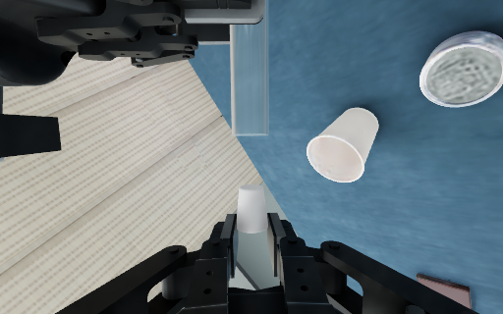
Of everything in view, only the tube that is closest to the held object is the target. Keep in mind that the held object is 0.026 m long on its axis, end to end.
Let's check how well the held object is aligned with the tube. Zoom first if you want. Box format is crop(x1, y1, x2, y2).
crop(190, 110, 330, 250)
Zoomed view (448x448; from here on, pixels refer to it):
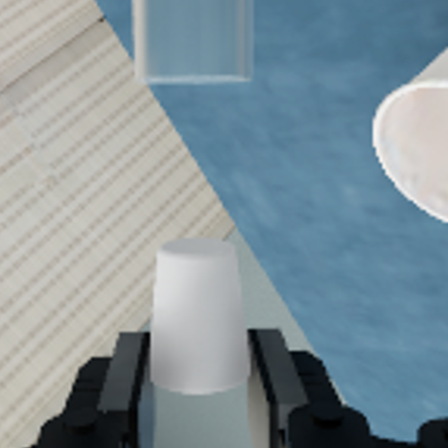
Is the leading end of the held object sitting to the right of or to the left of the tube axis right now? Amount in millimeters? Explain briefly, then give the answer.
Leading end at x=196, y=245, tube at x=193, y=82
Gap along the axis ≈ 32.3 mm
Pushed straight in, it lands at x=195, y=80
Its miss has a component of 1.7 px to the right
Scale that way ≈ 5.4 px/mm
Offset = 1.7 / 5.4 = 0.3 mm
Final answer: 0.3 mm right
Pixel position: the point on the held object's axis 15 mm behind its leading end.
x=198, y=319
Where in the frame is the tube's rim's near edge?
x=193, y=83
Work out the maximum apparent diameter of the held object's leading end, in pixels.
78
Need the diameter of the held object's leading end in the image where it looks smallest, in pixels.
18
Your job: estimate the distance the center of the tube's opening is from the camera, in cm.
13.3 cm
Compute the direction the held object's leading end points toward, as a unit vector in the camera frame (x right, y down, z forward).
[-0.02, -0.99, -0.10]
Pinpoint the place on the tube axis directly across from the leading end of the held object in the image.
x=195, y=258
